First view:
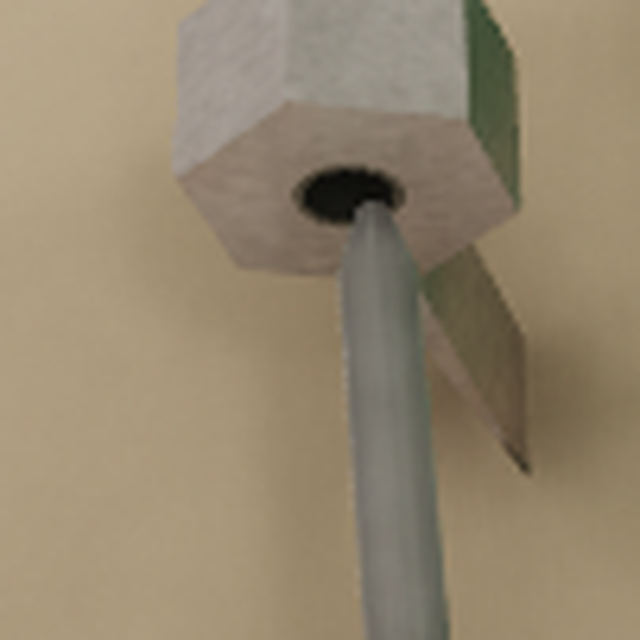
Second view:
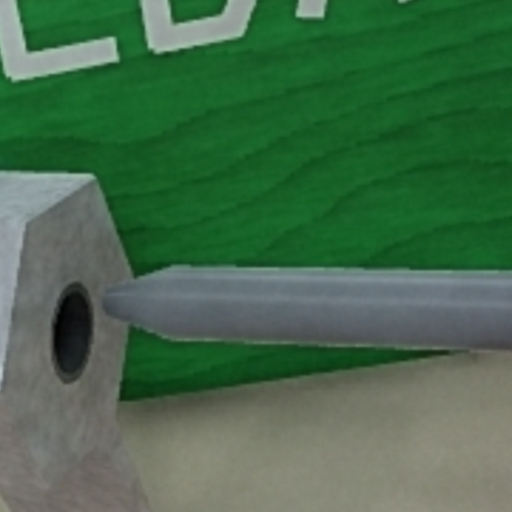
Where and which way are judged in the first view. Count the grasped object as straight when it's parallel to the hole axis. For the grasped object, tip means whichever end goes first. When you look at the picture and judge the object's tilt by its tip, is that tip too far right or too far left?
The tip is too far left.
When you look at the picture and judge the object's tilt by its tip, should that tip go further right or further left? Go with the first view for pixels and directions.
The tip should go further right.
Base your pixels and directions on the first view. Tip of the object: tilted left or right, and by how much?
Left by 3°
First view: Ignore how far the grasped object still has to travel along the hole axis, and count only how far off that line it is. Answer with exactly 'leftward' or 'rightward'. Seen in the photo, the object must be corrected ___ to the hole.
leftward
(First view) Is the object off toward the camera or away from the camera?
toward the camera
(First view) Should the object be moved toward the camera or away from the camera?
away from the camera
